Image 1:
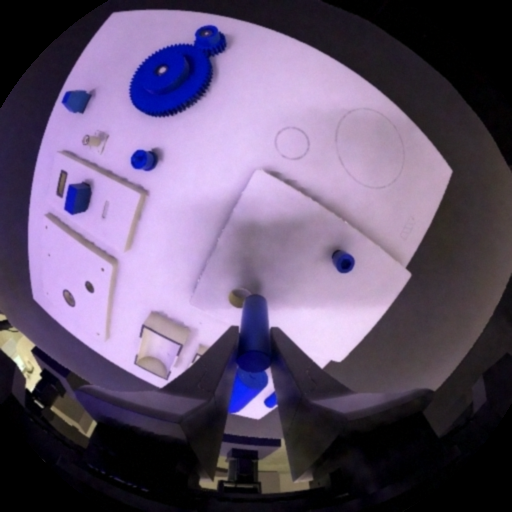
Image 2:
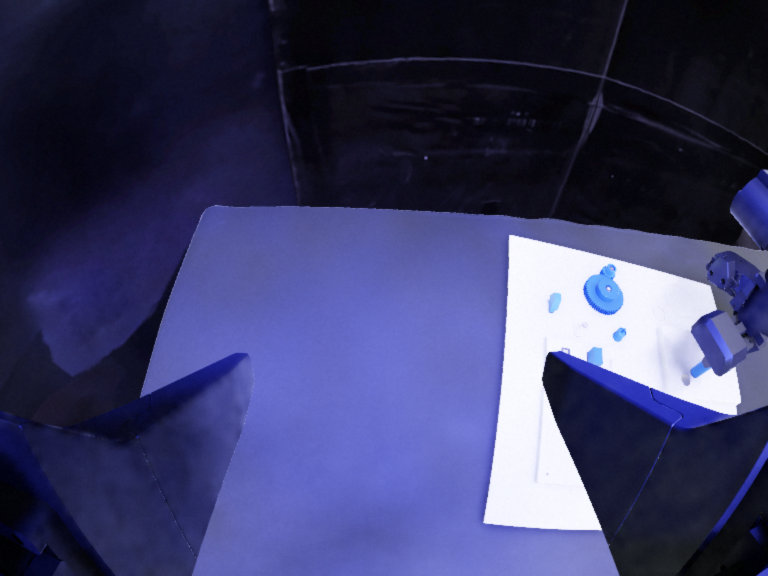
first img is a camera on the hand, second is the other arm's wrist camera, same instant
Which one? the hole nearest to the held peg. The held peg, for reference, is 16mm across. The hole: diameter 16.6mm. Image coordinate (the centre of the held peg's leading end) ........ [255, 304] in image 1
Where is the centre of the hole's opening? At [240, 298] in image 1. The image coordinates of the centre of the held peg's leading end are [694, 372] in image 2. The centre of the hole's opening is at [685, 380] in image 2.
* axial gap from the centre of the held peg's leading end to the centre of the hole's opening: 10 mm
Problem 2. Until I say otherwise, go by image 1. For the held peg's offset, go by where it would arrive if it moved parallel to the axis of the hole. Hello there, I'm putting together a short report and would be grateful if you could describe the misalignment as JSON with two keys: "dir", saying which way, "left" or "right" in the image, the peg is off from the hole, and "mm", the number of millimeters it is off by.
{"dir": "right", "mm": 10}
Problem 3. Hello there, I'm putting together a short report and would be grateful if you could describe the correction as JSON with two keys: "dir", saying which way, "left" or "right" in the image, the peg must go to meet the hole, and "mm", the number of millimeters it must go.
{"dir": "left", "mm": 10}
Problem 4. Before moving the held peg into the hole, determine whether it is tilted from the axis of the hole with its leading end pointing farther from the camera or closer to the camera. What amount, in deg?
0°
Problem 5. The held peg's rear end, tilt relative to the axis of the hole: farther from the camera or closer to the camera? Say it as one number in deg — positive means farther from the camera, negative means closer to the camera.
0
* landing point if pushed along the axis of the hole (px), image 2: [689, 376]
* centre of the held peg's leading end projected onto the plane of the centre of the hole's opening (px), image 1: [255, 296]
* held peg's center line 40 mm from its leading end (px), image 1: [254, 348]
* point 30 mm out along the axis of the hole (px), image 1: [237, 325]
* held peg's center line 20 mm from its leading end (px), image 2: [703, 366]
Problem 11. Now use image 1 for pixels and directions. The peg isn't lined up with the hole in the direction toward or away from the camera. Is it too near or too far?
Too near
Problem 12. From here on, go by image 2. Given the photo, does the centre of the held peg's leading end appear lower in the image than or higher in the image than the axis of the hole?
higher
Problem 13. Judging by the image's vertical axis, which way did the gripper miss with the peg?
Up
